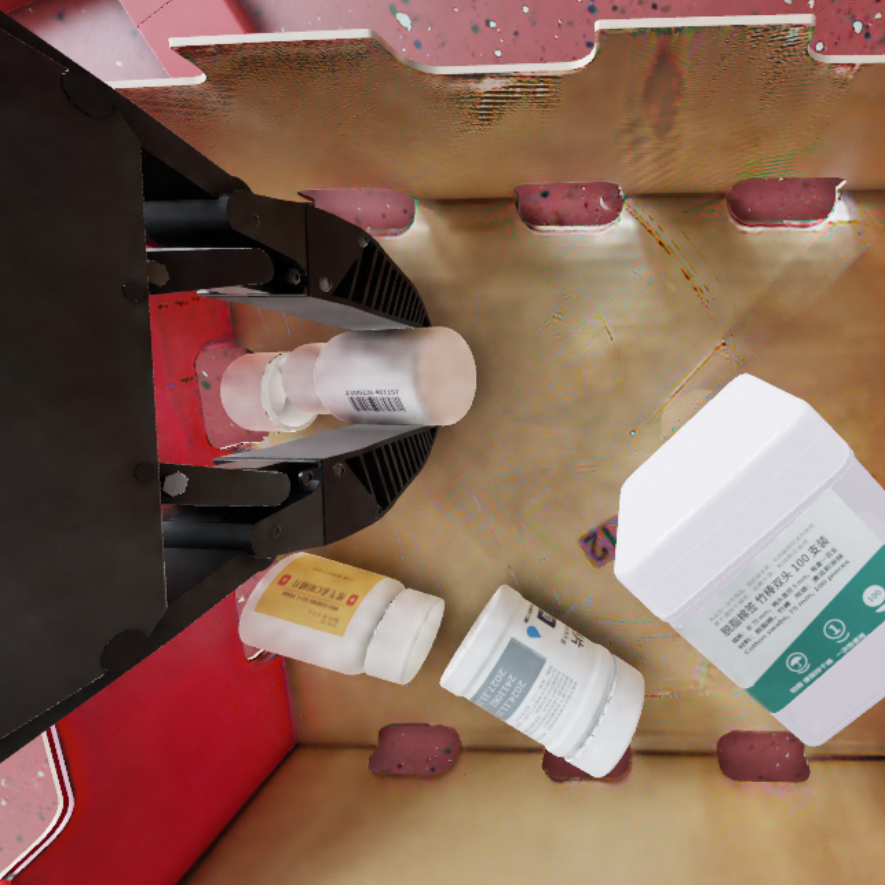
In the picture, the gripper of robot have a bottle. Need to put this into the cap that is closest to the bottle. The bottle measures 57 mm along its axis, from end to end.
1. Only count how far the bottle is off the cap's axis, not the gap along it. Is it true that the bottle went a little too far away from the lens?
No
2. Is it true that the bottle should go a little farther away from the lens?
Yes
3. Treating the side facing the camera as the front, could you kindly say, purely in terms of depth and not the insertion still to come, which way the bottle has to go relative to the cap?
Toward the back
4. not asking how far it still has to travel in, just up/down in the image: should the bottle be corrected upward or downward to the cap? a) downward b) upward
a
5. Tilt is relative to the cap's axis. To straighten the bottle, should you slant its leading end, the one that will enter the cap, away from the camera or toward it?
toward
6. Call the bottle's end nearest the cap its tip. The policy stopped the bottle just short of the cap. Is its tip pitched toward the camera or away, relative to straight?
Its tip is pitched away from the camera.
